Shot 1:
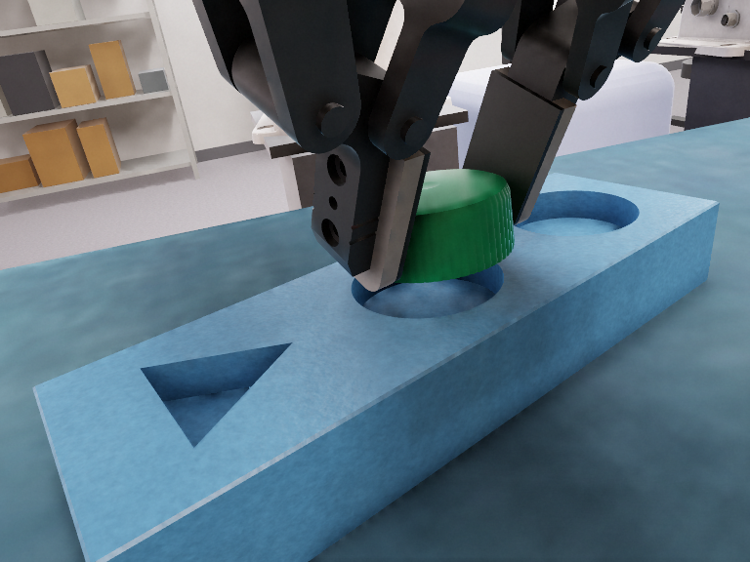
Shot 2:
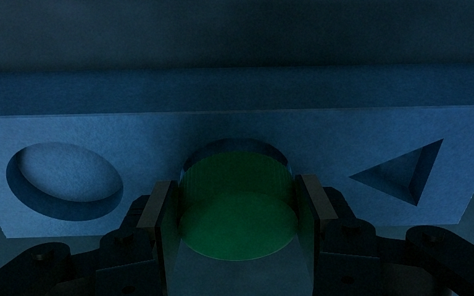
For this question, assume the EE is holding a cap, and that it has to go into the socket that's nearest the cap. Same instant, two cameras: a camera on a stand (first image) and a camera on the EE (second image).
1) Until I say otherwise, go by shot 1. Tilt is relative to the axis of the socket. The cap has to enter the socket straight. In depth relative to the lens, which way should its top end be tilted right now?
Toward the lens
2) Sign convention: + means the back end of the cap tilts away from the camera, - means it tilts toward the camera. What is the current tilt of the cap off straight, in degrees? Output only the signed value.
+3
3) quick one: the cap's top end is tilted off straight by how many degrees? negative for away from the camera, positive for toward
-3°
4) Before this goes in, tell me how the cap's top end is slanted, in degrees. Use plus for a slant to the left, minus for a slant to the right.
+2°
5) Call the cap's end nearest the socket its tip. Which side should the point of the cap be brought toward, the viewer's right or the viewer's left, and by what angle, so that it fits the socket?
The viewer's left, 2°
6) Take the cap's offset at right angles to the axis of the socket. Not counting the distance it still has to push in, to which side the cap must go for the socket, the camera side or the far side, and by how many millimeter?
To the far side, 3.2 mm.
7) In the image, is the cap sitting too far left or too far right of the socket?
Right
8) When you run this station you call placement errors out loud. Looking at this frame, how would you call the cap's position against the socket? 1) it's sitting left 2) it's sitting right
2
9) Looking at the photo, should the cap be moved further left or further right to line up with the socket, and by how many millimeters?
Further left, 2.9 mm
